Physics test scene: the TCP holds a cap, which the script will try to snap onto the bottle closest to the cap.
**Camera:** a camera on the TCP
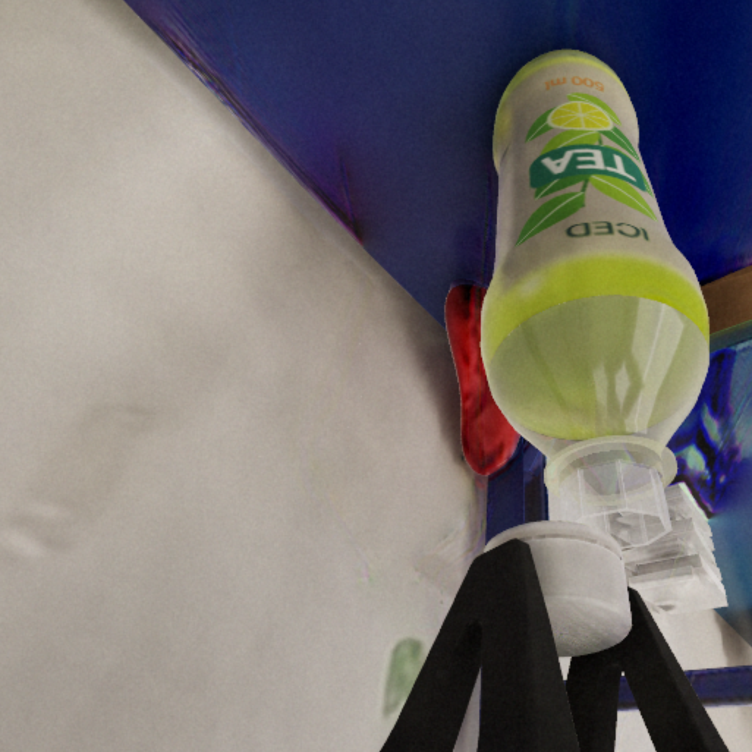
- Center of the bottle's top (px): [617, 531]
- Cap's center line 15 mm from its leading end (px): [554, 628]
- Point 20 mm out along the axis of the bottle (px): [631, 626]
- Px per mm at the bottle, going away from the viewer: 1.7
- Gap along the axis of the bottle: 5 mm
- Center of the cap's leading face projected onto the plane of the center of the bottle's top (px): [550, 535]
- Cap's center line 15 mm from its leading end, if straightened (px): [555, 631]
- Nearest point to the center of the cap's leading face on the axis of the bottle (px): [620, 554]

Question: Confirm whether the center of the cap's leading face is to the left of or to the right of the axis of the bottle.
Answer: Left

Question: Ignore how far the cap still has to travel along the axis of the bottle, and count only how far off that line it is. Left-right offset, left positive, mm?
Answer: 15 mm

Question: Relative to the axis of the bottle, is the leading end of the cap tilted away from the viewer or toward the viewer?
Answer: Away
